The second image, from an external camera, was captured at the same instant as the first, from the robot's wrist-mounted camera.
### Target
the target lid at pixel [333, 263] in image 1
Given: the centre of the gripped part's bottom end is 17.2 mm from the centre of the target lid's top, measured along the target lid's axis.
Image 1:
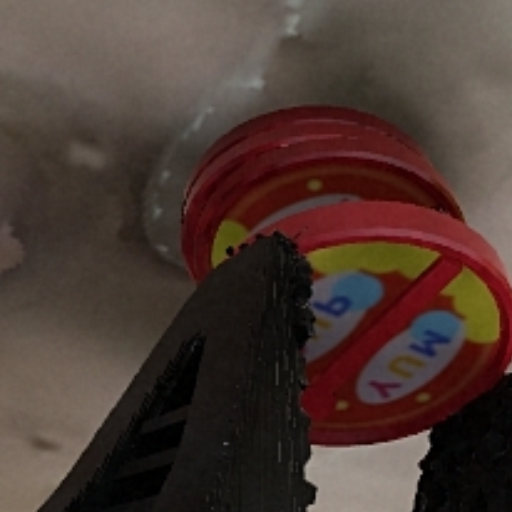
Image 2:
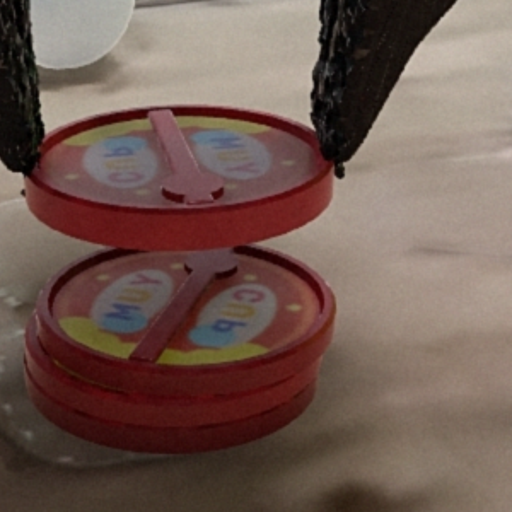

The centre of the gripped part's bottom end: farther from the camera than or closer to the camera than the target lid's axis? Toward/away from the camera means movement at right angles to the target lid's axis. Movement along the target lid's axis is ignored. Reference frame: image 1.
Closer
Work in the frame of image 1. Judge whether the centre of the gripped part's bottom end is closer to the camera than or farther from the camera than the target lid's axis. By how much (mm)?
Closer, 3.9 mm
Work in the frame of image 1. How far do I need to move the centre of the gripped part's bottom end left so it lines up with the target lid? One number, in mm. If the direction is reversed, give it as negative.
3.0
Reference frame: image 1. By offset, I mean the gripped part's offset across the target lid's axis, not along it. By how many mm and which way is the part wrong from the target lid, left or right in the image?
3.0 mm right
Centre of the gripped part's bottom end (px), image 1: [357, 321]
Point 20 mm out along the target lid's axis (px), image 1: [342, 353]
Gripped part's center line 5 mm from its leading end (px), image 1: [360, 346]
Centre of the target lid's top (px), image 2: [185, 296]
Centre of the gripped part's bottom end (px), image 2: [178, 188]
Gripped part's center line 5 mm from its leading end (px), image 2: [178, 159]
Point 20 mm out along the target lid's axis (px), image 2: [185, 183]
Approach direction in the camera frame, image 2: [0.02, 0.86, 0.51]
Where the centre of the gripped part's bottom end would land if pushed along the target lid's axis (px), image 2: [179, 283]
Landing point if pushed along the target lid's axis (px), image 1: [348, 246]
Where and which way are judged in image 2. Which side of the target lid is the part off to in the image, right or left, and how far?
Left, 1.0 mm
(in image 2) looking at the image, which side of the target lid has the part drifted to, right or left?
left
